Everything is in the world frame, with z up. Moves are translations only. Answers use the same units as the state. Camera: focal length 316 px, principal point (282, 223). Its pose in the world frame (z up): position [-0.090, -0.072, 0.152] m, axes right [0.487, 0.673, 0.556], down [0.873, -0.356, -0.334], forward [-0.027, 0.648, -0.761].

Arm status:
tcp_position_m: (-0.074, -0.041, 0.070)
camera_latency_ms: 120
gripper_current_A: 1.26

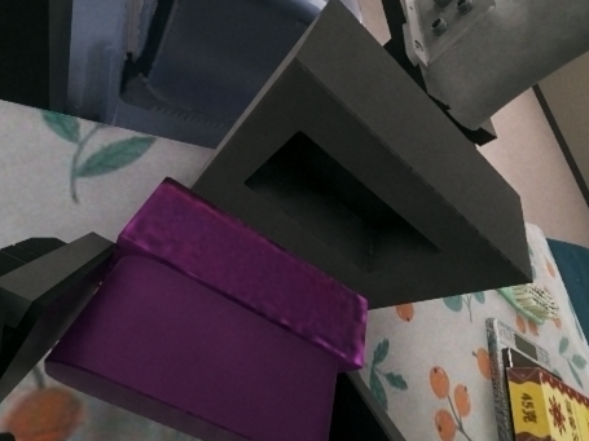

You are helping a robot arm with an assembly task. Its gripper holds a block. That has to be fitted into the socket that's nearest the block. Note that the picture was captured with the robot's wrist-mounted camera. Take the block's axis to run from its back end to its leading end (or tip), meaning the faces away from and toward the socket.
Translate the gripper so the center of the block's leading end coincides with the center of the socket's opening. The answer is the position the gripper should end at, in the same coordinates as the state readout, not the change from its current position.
(-0.073, 0.000, 0.075)
